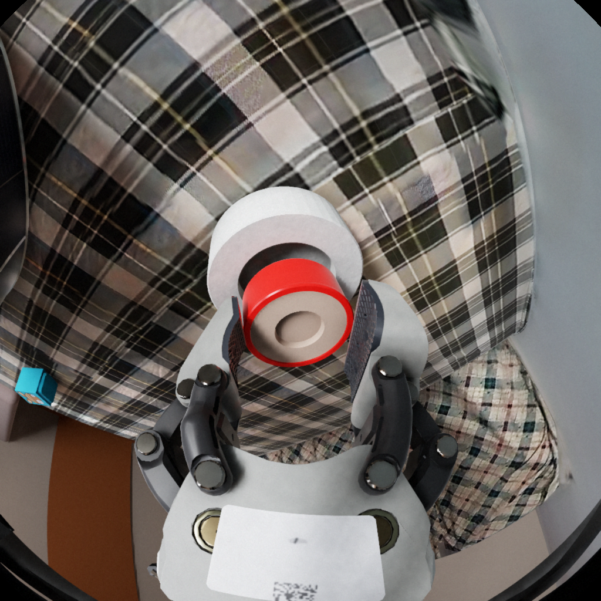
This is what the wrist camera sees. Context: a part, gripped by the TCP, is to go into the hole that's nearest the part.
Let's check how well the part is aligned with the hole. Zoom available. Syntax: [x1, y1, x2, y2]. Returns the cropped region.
[210, 210, 380, 380]
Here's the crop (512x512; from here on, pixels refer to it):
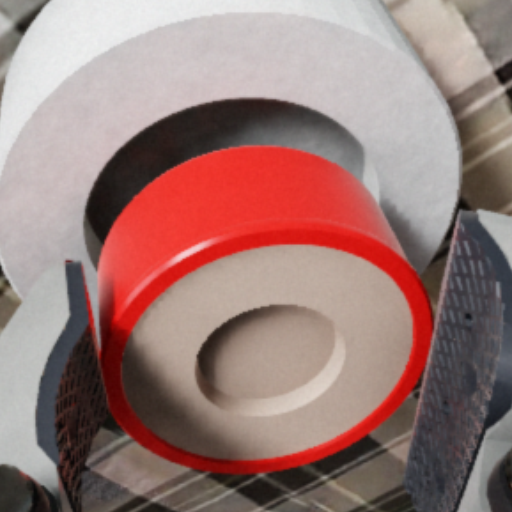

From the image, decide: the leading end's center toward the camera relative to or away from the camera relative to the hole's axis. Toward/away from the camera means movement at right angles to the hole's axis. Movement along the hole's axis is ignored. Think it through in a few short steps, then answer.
Leading end at (245, 270), hole at (234, 224)
Gap along the axis ≈ 6.1 mm
Pushed straight in, it lands at (240, 247)
Its miss has a component of 23.9 px away from the camera
Scale that way ≈ 4.07 px/mm
Offset = 23.9 / 4.07 = 5.9 mm
So: away

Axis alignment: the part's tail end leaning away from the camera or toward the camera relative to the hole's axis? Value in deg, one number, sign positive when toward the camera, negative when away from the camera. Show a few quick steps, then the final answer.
If it were straight, the part would be seen about 46° from end-on
It's seen about 39° from end-on
Its tail end leans 46 - 39 = 7° toward the camera, so its leading end points away from the camera
So: 7

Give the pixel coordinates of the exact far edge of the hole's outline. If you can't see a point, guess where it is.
(256, 319)

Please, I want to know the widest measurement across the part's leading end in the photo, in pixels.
292 px

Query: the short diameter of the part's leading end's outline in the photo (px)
228 px

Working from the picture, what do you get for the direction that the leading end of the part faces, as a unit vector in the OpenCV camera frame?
[-0.19, -0.61, 0.77]

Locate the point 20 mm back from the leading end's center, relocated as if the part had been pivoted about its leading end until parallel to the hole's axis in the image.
(266, 358)

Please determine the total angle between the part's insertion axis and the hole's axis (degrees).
7 degrees
